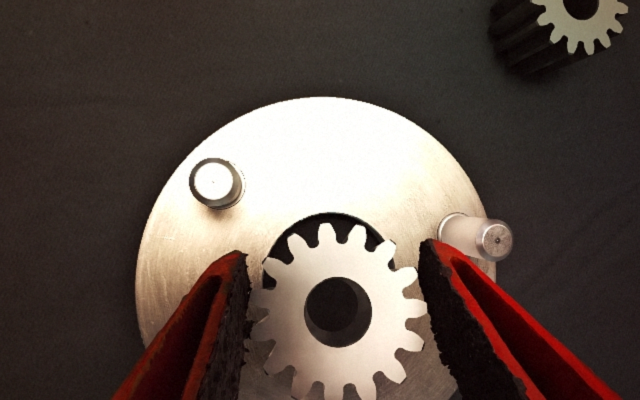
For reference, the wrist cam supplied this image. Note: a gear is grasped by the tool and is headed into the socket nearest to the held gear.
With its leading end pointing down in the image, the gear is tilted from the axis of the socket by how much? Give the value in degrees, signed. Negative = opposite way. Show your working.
Leading end at [332, 304]
20 mm back along its center line: [336, 309]
If it were straight, that would be at [349, 326]
The difference has a component of 17.0 px up in the image
At about 4.07 px/mm, that's 17.0 / 4.07 = 4.2 mm
Its back end leans asin(4.2 / 20) = 12° that way, so its leading end points down in the image
So: 12

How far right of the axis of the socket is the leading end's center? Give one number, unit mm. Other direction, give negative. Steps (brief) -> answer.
Leading end at [332, 304], socket at [331, 280]
Gap along the axis ≈ 29.3 mm
Pushed straight in, it lands at [315, 283]
Its miss has a component of 15.4 px left
Scale that way ≈ 2.64 px/mm
Offset = 15.4 / 2.64 = 5.8 mm
So: -5.8

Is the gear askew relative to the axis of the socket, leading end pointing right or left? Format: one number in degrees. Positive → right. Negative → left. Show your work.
Leading end at [332, 304]
20 mm back along its center line: [336, 309]
If it were straight, that would be at [349, 326]
The difference has a component of 12.3 px left
At about 3.97 px/mm, that's 12.3 / 3.97 = 3.1 mm
Its back end leans asin(3.1 / 20) = 9° that way, so its leading end points right
So: 9

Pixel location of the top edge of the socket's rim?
[331, 212]

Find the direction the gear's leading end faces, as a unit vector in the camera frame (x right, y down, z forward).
[-0.02, 0.20, 0.98]

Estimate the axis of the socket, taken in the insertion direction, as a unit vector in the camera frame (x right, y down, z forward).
[-0.18, 0.00, 0.98]

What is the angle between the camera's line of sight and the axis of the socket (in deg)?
17°
